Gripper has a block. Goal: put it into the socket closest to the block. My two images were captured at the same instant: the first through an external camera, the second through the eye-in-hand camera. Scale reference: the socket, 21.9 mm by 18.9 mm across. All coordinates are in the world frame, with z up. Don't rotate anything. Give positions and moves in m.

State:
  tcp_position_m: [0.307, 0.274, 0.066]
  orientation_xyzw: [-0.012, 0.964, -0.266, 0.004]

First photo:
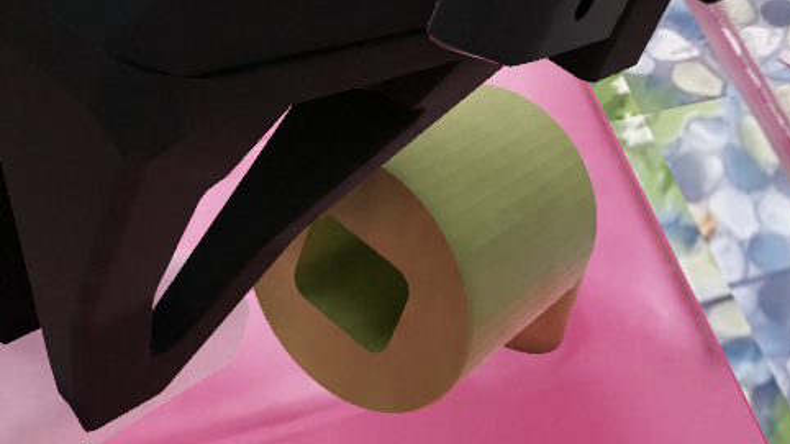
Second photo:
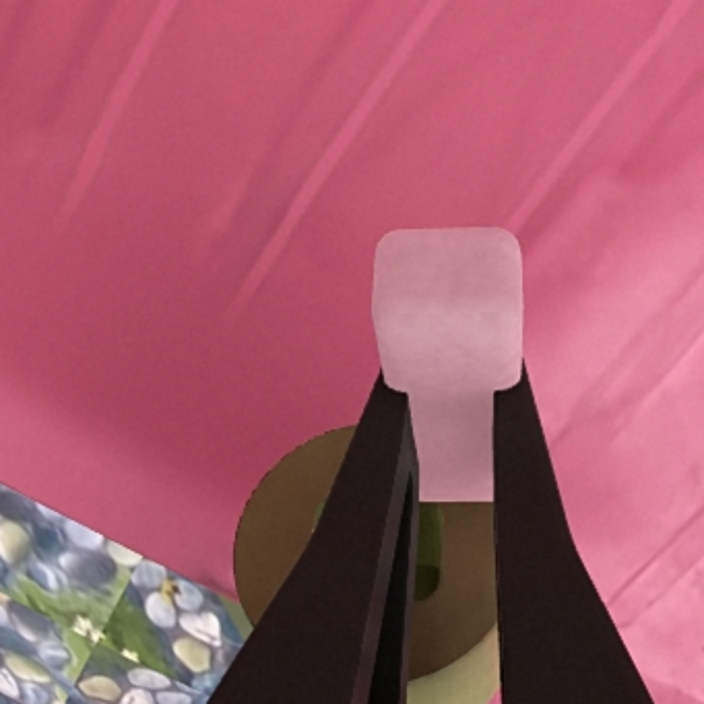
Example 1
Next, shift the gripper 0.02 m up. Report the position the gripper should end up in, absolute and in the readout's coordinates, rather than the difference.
[0.307, 0.274, 0.086]
